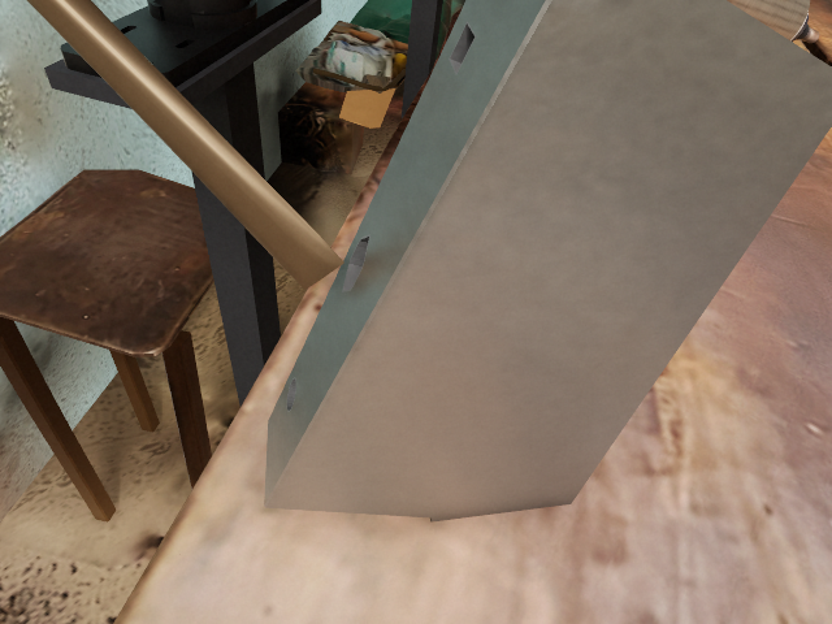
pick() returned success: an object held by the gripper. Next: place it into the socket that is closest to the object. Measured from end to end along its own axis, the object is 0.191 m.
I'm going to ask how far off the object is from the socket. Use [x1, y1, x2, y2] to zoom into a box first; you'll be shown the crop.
[100, 110, 410, 420]
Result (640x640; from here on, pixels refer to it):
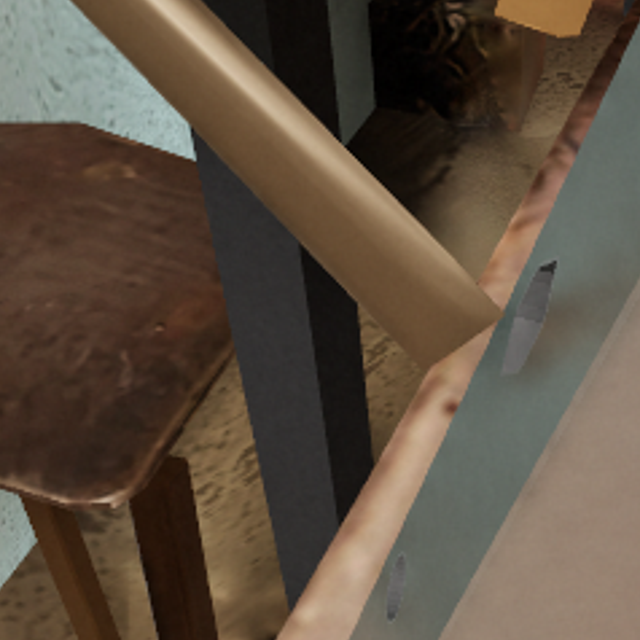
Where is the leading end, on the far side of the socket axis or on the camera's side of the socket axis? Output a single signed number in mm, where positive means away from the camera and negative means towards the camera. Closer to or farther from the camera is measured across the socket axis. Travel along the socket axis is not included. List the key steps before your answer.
Leading end at [464, 343], socket at [528, 318]
Gap along the axis ≈ 3.8 mm
Pushed straight in, it lands at [497, 351]
Its miss has a component of 23.0 px away from the camera
Scale that way ≈ 2.55 px/mm
Offset = 23.0 / 2.55 = 9.0 mm
=> +9.0
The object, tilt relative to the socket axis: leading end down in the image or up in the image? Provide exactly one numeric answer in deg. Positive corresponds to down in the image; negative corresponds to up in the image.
+33
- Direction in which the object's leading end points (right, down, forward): [0.63, 0.69, 0.36]
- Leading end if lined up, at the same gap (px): [493, 309]
